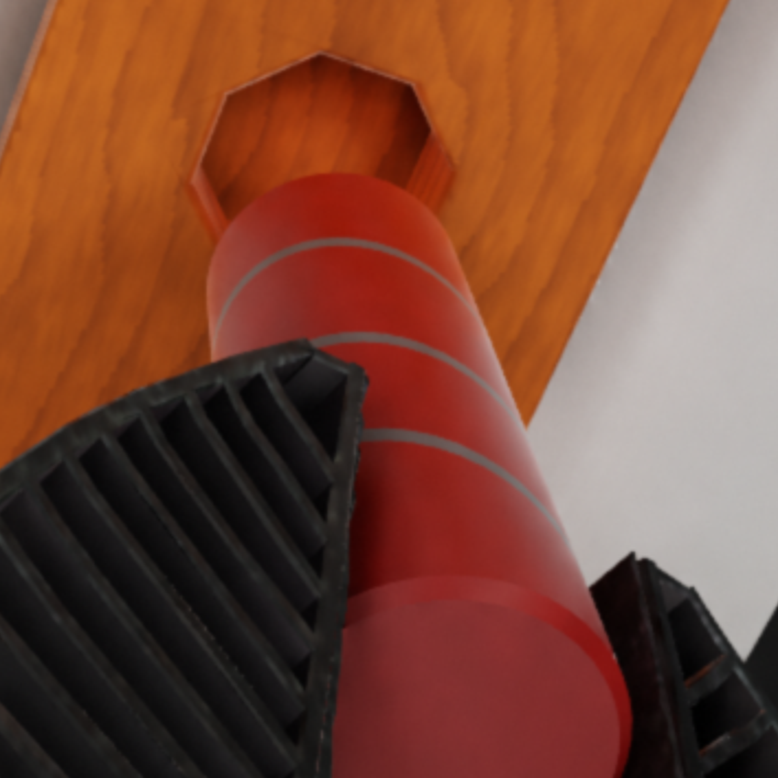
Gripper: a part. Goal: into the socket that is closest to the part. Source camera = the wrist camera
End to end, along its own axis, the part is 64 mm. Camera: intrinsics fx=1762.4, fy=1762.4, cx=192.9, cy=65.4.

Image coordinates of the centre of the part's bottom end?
(332, 285)
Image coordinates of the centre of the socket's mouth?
(323, 180)
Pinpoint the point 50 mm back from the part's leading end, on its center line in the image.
(407, 610)
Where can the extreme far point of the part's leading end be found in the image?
(361, 391)
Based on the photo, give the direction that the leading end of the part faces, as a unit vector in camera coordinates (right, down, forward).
[-0.03, -0.33, 0.94]
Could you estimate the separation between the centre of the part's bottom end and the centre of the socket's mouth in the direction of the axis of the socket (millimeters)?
20.9 mm
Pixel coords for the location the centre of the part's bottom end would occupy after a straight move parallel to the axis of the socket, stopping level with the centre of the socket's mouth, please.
(310, 202)
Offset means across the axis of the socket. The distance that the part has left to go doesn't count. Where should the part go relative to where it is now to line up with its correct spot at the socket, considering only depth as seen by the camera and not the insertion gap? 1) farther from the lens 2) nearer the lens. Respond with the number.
2
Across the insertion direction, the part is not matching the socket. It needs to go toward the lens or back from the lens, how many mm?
Toward the lens, 2.0 mm.
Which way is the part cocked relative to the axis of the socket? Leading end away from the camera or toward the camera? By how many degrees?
Toward, 1°
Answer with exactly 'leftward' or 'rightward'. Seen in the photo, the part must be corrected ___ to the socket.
rightward
